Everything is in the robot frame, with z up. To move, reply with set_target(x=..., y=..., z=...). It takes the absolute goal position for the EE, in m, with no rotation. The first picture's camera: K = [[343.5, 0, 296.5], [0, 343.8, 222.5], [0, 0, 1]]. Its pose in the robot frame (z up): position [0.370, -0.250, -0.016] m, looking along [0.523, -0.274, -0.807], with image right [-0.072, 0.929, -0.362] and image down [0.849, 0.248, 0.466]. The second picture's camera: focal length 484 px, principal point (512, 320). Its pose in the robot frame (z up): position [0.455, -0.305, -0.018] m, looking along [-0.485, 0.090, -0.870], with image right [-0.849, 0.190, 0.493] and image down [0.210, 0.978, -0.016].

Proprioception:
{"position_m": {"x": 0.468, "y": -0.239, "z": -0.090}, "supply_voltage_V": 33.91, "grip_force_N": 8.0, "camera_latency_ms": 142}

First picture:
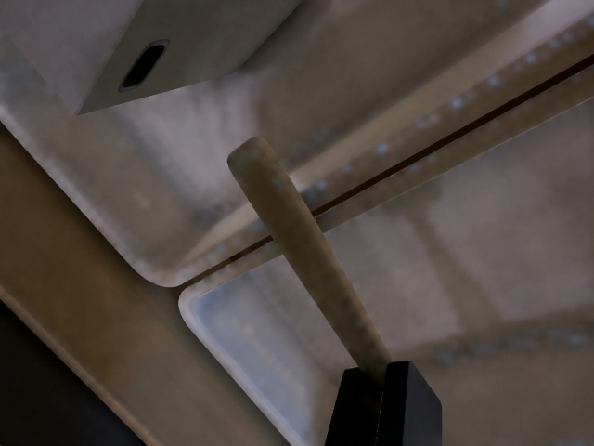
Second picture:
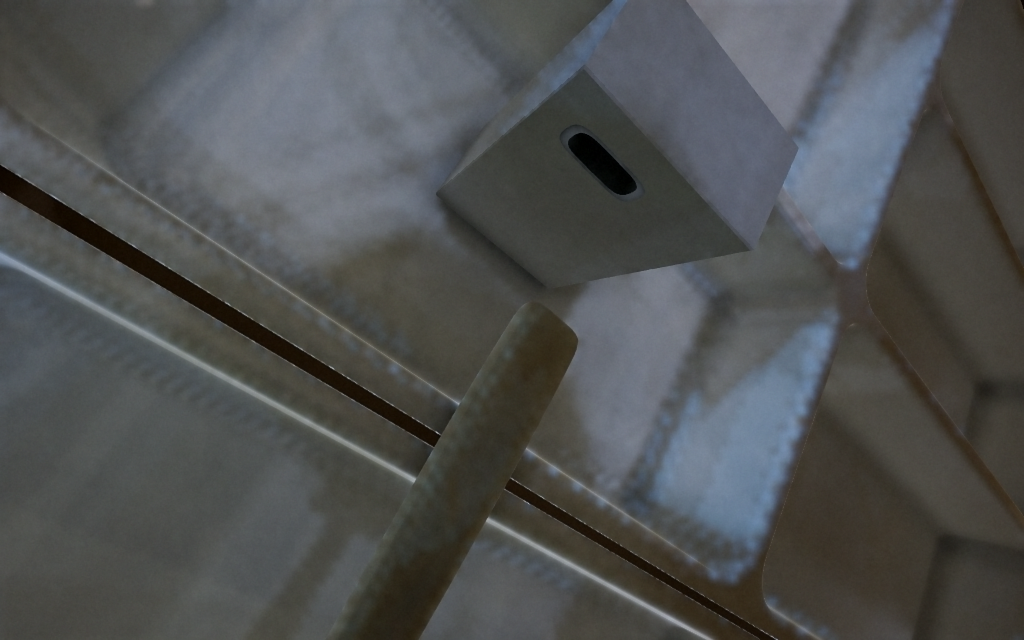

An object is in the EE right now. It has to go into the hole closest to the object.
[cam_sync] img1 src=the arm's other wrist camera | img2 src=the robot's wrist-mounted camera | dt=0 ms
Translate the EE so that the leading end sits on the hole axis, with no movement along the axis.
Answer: set_target(x=0.474, y=-0.246, z=-0.088)
